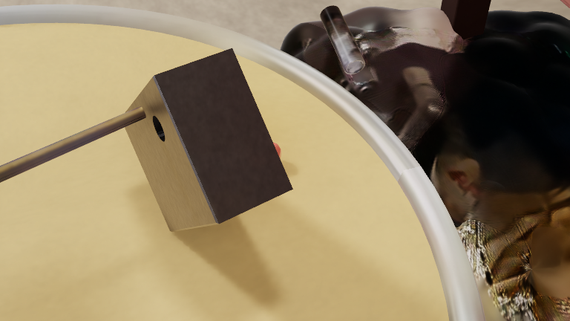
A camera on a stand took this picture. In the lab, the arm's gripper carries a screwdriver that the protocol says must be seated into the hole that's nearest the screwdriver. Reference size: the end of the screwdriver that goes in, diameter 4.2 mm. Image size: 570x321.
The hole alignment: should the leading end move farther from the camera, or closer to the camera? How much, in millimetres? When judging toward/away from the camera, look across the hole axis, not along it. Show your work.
Leading end at (143, 112), hole at (158, 128)
Gap along the axis ≈ 1.5 mm
Pushed straight in, it lands at (147, 110)
Its miss has a component of 3.6 px farther from the camera
Scale that way ≈ 0.82 px/mm
Offset = 3.6 / 0.82 = 4.4 mm
Answer: closer, 4.4 mm
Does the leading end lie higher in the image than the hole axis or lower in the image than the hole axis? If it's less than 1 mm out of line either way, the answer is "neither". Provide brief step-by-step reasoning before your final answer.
Leading end at (143, 112), hole at (158, 128)
Gap along the axis ≈ 1.5 mm
Pushed straight in, it lands at (147, 110)
Its miss has a component of 21.1 px up in the image
Scale that way ≈ 3.22 px/mm
Offset = 21.1 / 3.22 = 6.6 mm
Answer: higher
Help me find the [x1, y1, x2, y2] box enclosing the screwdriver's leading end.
[140, 106, 146, 117]
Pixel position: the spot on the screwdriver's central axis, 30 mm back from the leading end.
(51, 151)
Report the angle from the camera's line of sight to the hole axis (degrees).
75°
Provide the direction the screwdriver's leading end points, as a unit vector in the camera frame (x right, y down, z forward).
[0.83, -0.42, 0.37]
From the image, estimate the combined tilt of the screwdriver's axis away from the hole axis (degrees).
3°
